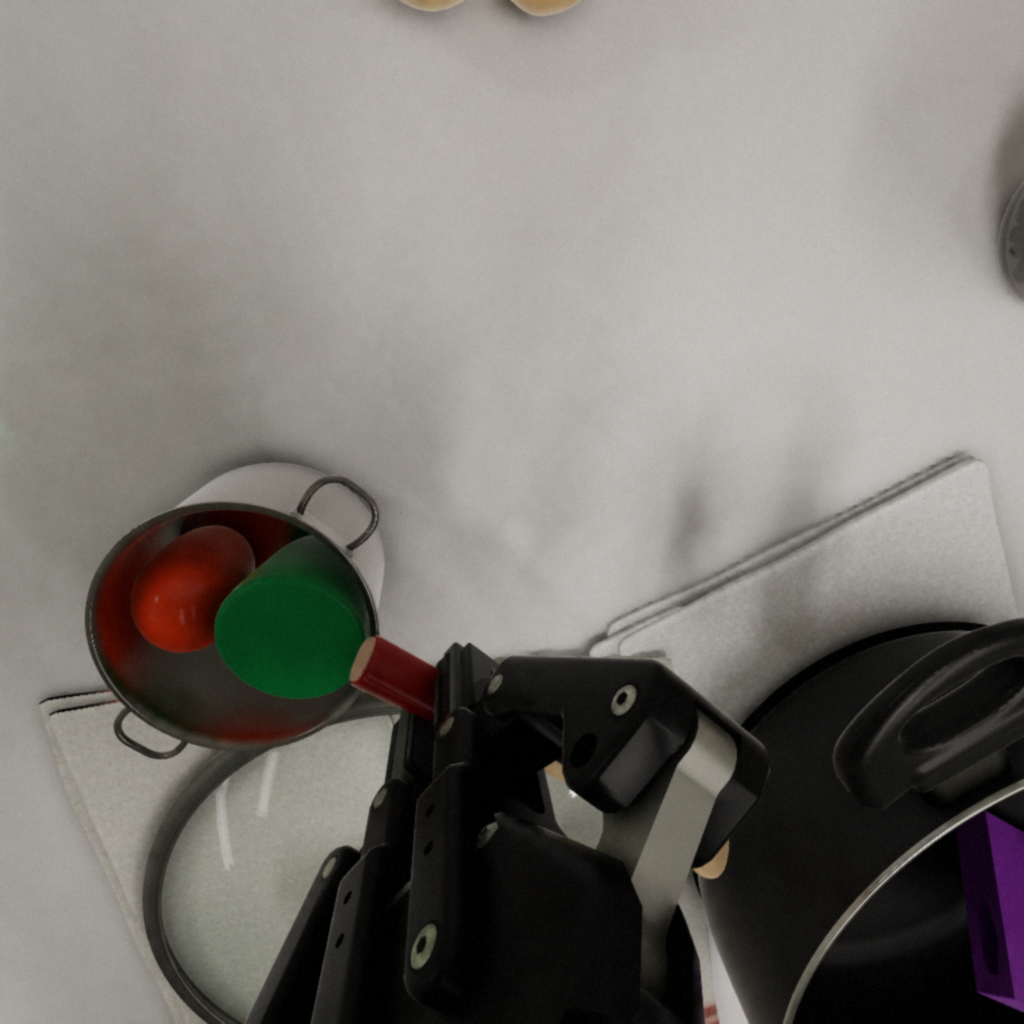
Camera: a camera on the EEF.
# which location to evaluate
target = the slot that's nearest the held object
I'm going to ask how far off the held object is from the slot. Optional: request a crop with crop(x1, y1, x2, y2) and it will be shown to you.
crop(604, 604, 1024, 1024)
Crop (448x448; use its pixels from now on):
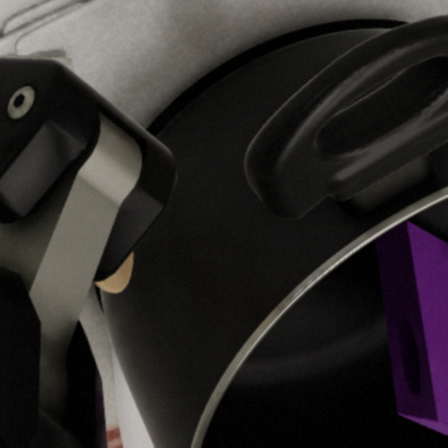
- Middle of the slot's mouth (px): [409, 354]
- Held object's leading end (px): [130, 258]
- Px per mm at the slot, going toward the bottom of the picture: 2.4
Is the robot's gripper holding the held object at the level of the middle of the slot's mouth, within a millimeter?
No
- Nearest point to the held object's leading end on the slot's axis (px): [140, 227]
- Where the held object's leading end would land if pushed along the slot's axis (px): [404, 382]
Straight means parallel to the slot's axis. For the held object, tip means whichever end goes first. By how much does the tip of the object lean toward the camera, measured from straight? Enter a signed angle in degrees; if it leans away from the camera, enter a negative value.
-13.0°
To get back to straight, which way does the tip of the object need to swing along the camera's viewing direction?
Toward the camera
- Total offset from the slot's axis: 11.8 mm
